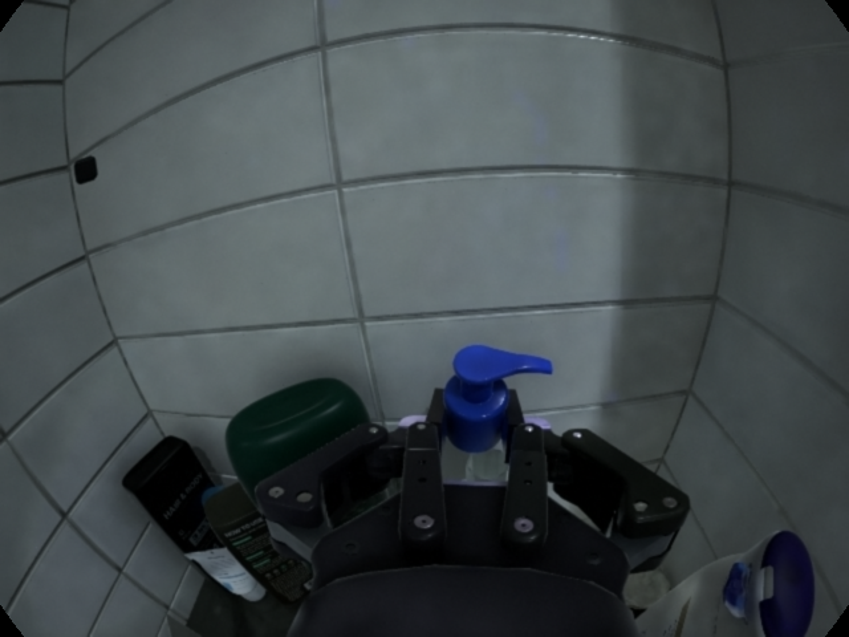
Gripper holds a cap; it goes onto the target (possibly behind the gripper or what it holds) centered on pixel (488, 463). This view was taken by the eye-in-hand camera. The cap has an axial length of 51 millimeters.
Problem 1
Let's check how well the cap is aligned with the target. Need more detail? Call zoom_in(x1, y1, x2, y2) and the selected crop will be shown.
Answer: zoom_in(320, 280, 560, 520)
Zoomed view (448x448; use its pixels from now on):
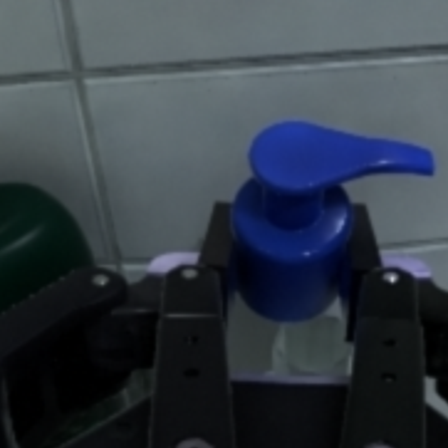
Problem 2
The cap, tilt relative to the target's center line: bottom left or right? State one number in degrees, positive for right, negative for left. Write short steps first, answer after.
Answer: Bottom at (288, 274)
50 mm back along its center line: (294, 155)
If it were straight, that would be at (285, 117)
The difference has a component of 9.4 px right
At about 4.42 px/mm, that's 9.4 / 4.42 = 2.1 mm
Its upper end leans asin(2.1 / 50) = 2° that way, so its bottom points left
So: -2
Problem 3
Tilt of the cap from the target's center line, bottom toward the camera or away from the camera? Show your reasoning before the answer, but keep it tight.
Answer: Bottom at (288, 274)
50 mm back along its center line: (294, 155)
If it were straight, that would be at (285, 117)
The difference has a component of 31.4 px toward the camera
At about 2.28 px/mm, that's 31.4 / 2.28 = 13.8 mm
Its upper end leans asin(13.8 / 50) = 16° that way, so its bottom points away from the camera
So: Away
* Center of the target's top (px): (314, 341)
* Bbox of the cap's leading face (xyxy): [234, 230, 342, 323]
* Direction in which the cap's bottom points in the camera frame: [0.08, 0.75, 0.66]
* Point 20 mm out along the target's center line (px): (315, 295)
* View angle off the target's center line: 41°
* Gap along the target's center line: 26.4 mm
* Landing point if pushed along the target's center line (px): (289, 337)
